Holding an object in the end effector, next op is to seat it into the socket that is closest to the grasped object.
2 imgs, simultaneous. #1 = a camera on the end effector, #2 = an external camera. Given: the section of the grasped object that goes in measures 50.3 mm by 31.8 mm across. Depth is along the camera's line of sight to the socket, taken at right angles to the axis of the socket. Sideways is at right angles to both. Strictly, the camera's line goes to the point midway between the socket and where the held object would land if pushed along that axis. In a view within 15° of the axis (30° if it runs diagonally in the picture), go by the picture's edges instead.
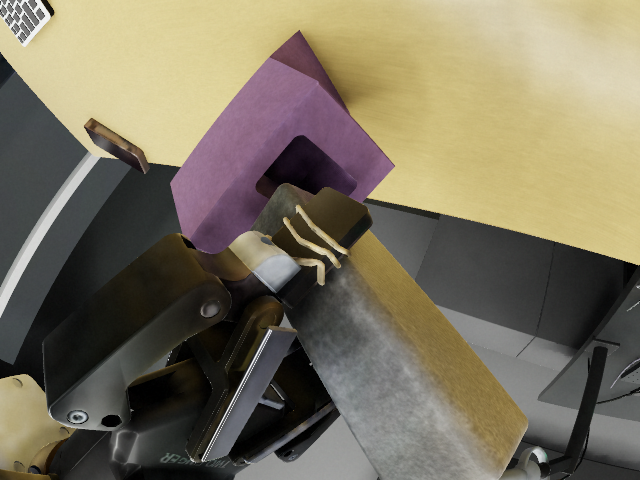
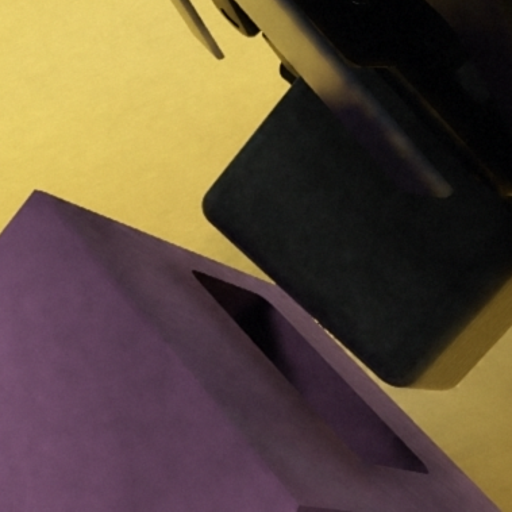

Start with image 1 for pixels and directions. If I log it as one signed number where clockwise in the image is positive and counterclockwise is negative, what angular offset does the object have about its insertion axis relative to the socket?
-7.8°
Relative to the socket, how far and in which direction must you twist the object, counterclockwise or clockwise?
Twist it 7.8° clockwise.
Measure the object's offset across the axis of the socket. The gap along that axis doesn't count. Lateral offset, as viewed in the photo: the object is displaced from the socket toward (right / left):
Left
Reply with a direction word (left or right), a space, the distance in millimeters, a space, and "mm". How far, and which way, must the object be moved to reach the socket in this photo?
right 14.4 mm
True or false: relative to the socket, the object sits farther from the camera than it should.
True
